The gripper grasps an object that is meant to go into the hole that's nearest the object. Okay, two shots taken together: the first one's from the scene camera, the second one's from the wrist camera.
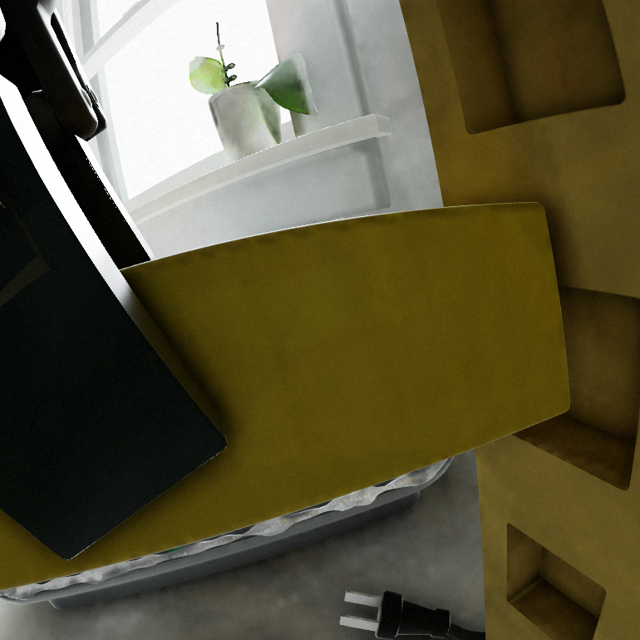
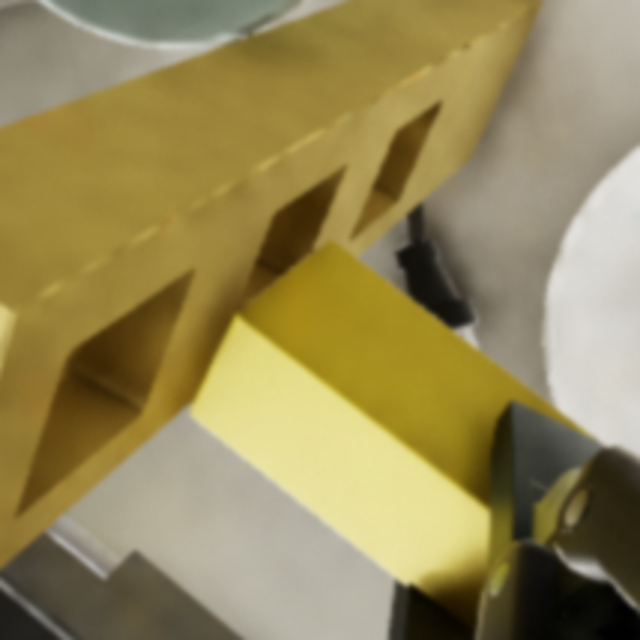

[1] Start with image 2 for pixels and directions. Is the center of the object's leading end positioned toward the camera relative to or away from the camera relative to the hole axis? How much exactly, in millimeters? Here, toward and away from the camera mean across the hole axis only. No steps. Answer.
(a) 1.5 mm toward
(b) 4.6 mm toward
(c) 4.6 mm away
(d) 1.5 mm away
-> b
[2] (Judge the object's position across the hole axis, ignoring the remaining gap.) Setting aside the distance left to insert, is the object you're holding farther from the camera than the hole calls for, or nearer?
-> Nearer
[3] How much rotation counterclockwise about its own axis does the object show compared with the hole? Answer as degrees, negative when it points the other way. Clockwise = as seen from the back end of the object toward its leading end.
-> 9
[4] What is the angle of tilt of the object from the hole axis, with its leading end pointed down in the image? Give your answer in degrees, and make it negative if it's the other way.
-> -7
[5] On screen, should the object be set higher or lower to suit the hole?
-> higher
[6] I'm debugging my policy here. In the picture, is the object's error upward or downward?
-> Downward
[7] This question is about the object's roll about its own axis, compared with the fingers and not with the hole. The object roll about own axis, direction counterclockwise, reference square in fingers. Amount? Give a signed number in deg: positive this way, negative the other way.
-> 14
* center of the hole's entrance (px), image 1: (561, 379)
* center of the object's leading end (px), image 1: (502, 308)
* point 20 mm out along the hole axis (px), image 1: (463, 431)
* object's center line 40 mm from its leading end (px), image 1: (233, 374)
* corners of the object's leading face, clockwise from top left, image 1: (443, 232), (546, 200), (574, 411), (469, 383)
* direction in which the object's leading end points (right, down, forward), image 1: [0.92, -0.27, 0.29]
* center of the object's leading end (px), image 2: (259, 323)
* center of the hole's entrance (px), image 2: (287, 252)
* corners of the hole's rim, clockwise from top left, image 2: (274, 212), (349, 162), (298, 285), (220, 349)
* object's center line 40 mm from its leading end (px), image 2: (446, 467)
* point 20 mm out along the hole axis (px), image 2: (384, 307)
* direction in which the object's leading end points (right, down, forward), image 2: [-0.80, -0.59, 0.11]
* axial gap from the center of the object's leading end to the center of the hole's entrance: 3.5 mm
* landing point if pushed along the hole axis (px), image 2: (242, 313)
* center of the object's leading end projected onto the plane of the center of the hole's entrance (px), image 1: (517, 302)
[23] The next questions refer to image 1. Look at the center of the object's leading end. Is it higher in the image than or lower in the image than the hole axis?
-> higher
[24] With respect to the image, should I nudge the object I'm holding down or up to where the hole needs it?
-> down
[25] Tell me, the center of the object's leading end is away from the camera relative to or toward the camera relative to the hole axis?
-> away
